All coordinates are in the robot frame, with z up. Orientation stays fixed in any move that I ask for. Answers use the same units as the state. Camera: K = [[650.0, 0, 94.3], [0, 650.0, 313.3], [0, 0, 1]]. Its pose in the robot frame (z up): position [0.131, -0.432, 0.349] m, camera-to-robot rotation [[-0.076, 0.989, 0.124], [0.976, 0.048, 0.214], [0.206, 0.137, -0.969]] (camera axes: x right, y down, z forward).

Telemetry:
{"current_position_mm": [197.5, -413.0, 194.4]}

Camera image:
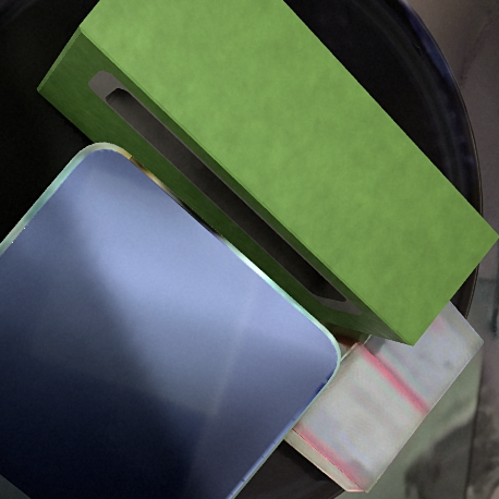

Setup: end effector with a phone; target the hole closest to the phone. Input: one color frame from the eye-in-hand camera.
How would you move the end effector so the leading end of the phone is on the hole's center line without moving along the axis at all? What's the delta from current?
[0.5, 0.7, -22.2]
